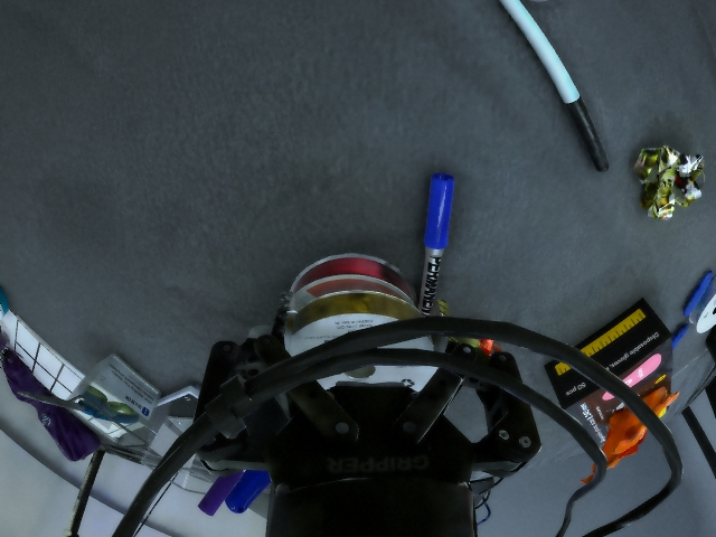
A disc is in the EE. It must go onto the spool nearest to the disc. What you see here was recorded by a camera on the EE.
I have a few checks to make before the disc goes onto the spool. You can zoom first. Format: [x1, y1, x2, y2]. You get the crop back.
[260, 210, 530, 480]
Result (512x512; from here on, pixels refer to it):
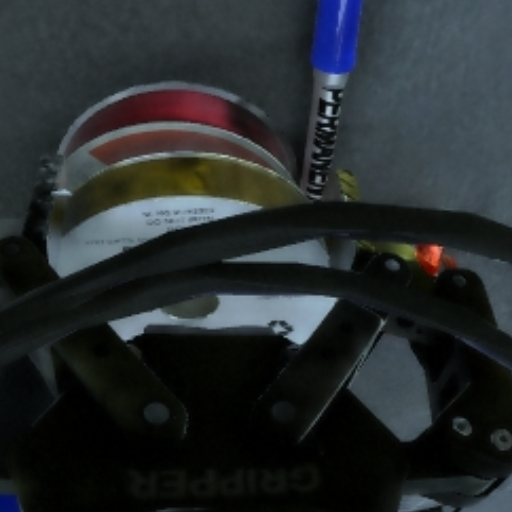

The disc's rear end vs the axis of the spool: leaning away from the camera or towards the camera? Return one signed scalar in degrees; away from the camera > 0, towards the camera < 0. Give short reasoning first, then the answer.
If it were straight, the disc would be seen about 48° from end-on
It's seen about 50° from end-on
Its rear end leans 50 - 48 = 2° away from the camera, so its leading end points towards the camera
=> 2
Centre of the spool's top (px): (172, 232)
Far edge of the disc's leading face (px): (181, 332)
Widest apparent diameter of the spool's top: 262 px
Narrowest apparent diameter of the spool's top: 186 px
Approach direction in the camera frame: [0.03, -0.57, 0.82]
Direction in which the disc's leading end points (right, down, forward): [0.01, -0.59, 0.80]
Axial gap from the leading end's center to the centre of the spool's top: 13.2 mm
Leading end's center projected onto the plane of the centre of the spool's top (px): (187, 230)
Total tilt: 2°
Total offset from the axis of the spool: 5.7 mm
